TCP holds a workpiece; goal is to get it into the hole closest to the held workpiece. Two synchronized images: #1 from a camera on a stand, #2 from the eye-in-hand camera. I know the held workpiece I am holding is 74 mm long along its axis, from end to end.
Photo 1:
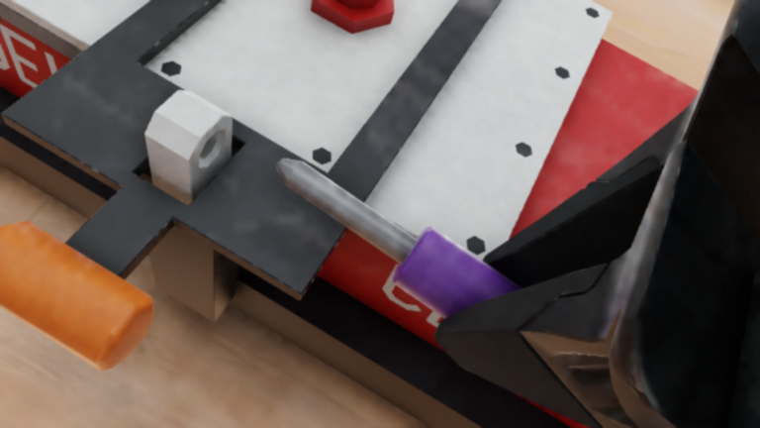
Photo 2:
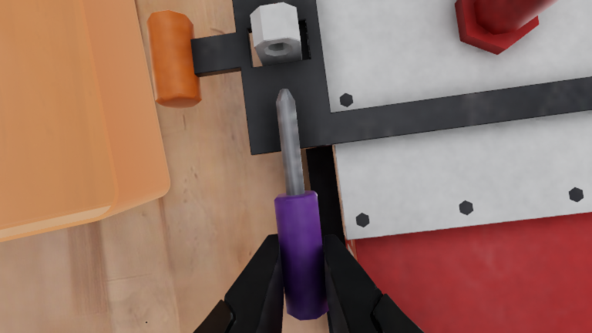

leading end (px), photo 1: [279, 162]
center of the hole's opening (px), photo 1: [212, 148]
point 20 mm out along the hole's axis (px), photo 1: [286, 192]
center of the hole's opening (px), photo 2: [278, 49]
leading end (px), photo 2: [284, 89]
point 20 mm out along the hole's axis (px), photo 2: [285, 105]
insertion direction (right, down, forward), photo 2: [-0.13, -0.99, 0.03]
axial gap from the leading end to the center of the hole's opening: 16.7 mm
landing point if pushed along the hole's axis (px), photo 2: [277, 38]
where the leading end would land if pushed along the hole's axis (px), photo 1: [214, 124]

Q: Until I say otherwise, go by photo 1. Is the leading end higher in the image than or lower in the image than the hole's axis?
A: higher

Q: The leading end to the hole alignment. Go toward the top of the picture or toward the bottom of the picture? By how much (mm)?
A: 4.8 mm down

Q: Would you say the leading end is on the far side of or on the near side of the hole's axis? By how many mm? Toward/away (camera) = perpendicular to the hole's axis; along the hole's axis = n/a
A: 6.6 mm to the near side

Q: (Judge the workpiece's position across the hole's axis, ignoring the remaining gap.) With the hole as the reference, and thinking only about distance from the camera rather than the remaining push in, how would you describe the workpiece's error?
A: Closer to the camera than the target

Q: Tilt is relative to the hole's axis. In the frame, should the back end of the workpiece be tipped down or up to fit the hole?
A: up

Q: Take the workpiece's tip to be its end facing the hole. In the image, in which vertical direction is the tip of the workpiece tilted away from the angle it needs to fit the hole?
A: Up

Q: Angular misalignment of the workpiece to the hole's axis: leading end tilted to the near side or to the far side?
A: near side

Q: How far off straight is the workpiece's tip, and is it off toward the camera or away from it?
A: 4°, toward the camera
